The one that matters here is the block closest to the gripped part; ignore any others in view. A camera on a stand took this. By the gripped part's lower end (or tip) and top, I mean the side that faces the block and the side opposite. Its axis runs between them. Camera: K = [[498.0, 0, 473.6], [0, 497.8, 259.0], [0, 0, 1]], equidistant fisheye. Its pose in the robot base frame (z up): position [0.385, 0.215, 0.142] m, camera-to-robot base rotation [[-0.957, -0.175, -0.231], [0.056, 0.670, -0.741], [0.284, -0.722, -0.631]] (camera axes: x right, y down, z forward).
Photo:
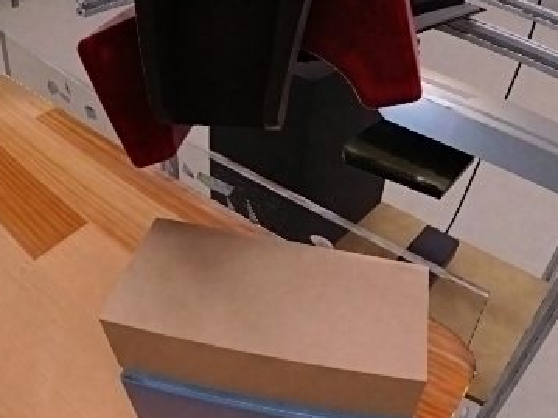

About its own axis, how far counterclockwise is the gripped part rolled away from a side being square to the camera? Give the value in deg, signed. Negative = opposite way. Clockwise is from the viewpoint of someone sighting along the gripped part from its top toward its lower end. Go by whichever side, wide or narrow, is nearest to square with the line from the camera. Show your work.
Across its lower end, its midline runs from (158, 137) to (421, 72)
Square to the camera, that would run from (148, 157) to (412, 58)
So it's rolled about 18° clockwise
Final answer: -18
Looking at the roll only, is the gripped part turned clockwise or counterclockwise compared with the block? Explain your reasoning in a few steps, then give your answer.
Across its lower end, its midline runs from (158, 137) to (421, 72)
Matched to the block, that would run from (162, 131) to (421, 77)
So it's rolled about 5° counterclockwise
Final answer: Counterclockwise
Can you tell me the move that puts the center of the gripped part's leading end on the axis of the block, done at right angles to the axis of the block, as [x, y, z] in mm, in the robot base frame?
[-8.0, 32.3, 0.0]
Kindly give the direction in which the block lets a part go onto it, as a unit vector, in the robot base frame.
[0.00, 0.00, -1.00]
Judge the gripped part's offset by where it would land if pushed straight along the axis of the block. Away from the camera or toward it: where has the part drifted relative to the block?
Away from it
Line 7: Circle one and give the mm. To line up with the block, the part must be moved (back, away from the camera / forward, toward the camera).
Forward, toward the camera, 33.3 mm
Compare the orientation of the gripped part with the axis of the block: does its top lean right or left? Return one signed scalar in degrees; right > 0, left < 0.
-22
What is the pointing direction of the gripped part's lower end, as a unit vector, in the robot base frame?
[-0.38, -0.03, -0.92]
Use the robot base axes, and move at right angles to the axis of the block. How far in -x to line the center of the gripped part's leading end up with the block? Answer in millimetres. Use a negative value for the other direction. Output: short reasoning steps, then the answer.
Move right ≈ 0.3 mm, along [-0.97, -0.23, 0.00]
Move away from the camera ≈ -33.3 mm, along [0.23, -0.97, 0.00]
x: 0.3 × -0.97 + -33.3 × 0.23 = -8.0 mm
Final answer: 8.0
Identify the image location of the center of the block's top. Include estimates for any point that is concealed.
(271, 290)
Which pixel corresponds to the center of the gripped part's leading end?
(278, 102)
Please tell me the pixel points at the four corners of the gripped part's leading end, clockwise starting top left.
(179, 108), (418, 49), (426, 103), (132, 174)
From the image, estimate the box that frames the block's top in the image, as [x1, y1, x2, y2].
[95, 214, 430, 382]
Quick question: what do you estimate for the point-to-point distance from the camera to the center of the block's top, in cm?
9.4 cm
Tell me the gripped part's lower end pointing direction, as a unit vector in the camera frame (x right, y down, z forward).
[0.10, 0.72, 0.69]
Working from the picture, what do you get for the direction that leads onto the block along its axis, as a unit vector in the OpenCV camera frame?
[-0.28, 0.72, 0.63]
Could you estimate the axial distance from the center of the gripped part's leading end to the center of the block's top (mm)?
21.1
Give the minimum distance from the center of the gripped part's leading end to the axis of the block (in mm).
33.3
